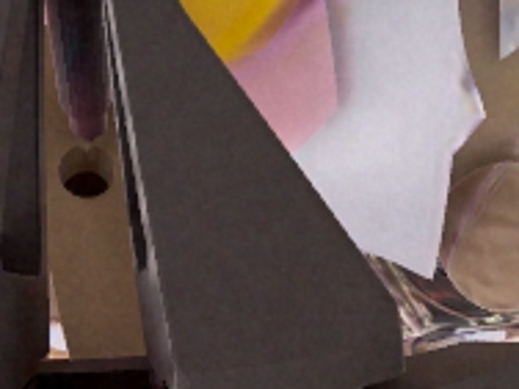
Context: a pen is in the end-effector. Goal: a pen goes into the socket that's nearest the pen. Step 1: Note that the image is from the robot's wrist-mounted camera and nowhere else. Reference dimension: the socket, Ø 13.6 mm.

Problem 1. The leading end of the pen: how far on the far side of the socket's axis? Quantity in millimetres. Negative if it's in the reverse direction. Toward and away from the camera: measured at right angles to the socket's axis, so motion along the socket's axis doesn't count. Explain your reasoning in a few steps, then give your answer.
Leading end at (90, 139), socket at (86, 171)
Gap along the axis ≈ 0.2 mm
Pushed straight in, it lands at (90, 140)
Its miss has a component of 31.1 px farther from the camera
Scale that way ≈ 3.89 px/mm
Offset = 31.1 / 3.89 = 8.0 mm
=> 8.0
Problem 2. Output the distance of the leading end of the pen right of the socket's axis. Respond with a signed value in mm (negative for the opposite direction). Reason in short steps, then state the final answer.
Leading end at (90, 139), socket at (86, 171)
Gap along the axis ≈ 0.2 mm
Pushed straight in, it lands at (90, 140)
Its miss has a component of 3.0 px right
Scale that way ≈ 4.11 px/mm
Offset = 3.0 / 4.11 = 0.7 mm
=> 0.7
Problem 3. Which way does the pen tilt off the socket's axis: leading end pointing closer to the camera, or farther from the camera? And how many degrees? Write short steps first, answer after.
If it were straight, the pen would be seen about 18° from end-on
It's seen about 32° from end-on
Its tail end leans 32 - 18 = 14° farther from the camera, so its leading end points closer to the camera
=> Closer, 14°
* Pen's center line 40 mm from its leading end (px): (79, 33)
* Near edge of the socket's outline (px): (86, 198)
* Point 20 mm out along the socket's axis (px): (86, 146)
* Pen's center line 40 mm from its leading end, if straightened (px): (92, 73)
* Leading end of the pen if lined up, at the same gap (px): (86, 170)
